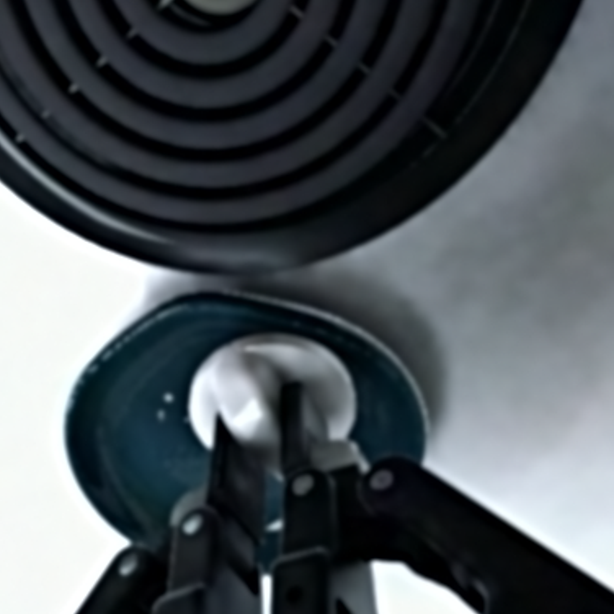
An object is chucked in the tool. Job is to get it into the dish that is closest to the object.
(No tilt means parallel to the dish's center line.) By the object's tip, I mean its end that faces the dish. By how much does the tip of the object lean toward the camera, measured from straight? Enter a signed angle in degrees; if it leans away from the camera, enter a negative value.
4°
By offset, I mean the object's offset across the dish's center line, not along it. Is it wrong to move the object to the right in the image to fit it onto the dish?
Yes
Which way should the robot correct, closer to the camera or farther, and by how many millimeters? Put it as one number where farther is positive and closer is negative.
+33 mm
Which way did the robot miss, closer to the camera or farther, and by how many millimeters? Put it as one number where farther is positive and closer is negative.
-33 mm
